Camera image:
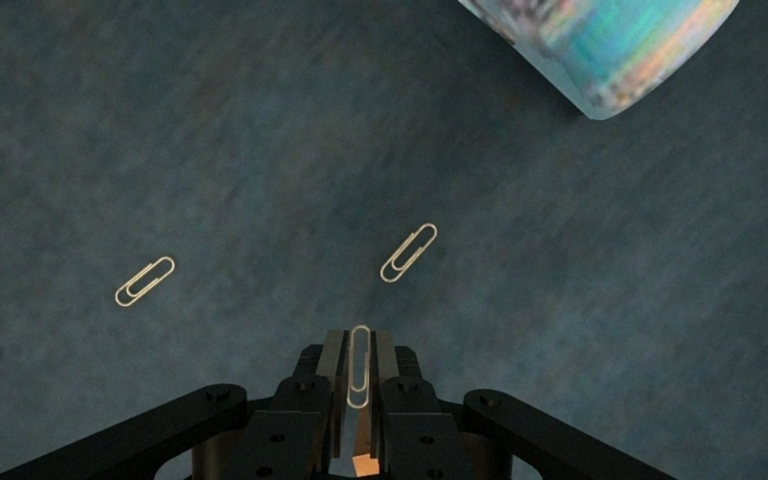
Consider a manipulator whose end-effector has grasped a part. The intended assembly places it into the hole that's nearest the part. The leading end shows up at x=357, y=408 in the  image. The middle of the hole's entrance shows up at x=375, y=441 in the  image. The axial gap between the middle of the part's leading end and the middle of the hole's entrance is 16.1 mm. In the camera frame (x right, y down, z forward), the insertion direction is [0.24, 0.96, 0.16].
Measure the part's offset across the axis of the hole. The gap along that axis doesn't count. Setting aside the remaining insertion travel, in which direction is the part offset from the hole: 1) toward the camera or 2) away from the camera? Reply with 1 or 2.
1
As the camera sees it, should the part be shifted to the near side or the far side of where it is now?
the far side
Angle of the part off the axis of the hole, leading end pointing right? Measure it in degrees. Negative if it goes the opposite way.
-16
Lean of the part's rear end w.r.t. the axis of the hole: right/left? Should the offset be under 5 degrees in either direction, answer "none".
Right
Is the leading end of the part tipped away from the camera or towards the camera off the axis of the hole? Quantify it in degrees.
Away, 3 degrees
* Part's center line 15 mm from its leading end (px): x=358, y=365
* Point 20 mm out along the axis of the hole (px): x=361, y=388
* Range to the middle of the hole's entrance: 18.1 cm
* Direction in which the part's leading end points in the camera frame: [-0.04, 0.98, 0.17]
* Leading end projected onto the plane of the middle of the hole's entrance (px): x=369, y=451
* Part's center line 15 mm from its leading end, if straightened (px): x=346, y=366
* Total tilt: 16 degrees
